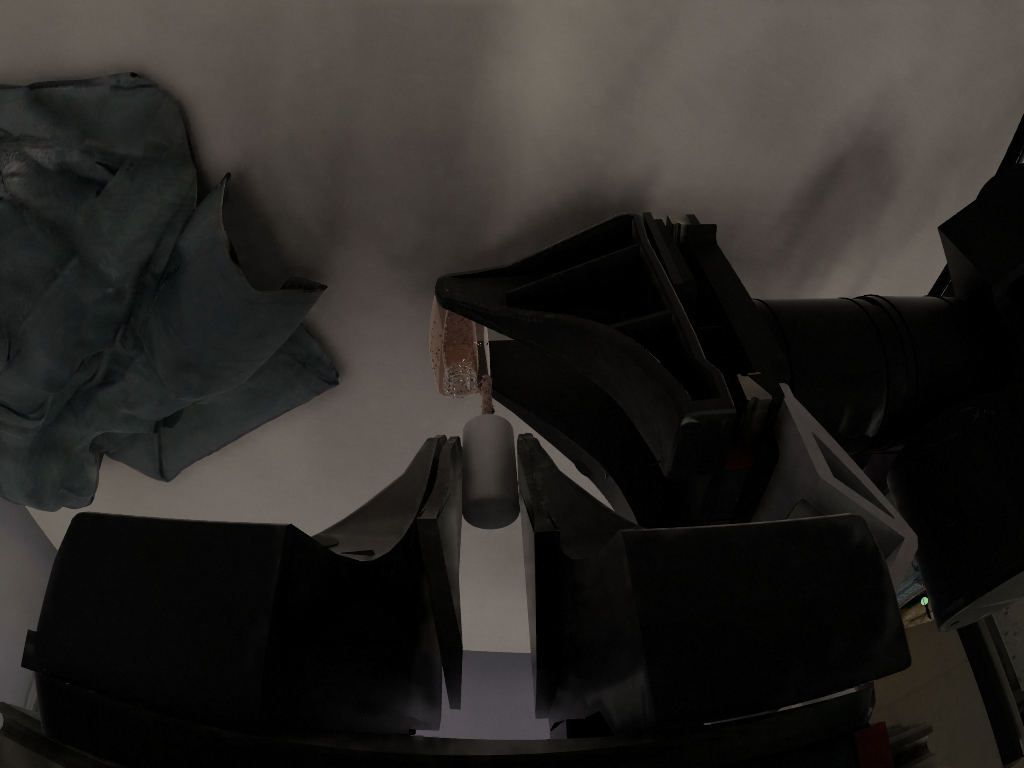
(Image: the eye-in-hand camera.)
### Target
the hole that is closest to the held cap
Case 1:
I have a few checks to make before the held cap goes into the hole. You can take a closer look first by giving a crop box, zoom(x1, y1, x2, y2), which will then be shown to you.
zoom(390, 300, 540, 450)
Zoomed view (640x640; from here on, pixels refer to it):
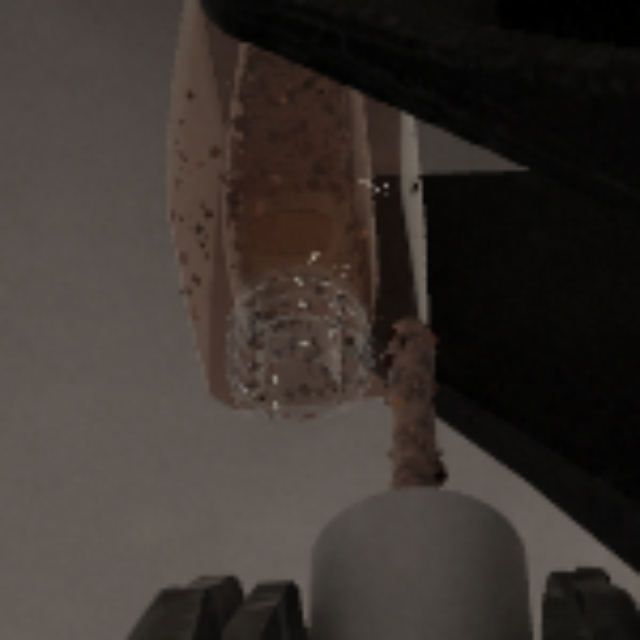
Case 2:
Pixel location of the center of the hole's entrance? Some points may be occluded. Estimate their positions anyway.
(297, 389)
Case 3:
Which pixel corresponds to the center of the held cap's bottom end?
(409, 333)
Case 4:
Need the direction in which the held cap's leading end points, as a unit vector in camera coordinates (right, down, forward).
[-0.06, -0.64, 0.76]
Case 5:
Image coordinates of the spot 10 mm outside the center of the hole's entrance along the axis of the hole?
(294, 478)
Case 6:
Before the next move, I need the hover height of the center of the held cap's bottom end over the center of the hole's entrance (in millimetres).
2
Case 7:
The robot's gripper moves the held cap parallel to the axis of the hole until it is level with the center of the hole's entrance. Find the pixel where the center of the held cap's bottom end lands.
(409, 312)
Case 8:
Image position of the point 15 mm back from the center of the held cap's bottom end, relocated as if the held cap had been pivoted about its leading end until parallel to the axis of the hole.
(410, 471)
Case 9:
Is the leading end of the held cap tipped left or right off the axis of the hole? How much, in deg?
1° left
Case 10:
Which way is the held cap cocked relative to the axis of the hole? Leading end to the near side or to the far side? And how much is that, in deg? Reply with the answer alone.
2° to the far side
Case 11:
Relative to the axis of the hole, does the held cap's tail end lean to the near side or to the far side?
near side
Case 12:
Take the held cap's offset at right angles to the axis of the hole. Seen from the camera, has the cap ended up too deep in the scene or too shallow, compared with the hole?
Too shallow
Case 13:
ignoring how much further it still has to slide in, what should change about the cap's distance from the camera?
make it farther
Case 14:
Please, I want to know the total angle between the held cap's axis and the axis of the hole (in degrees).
2
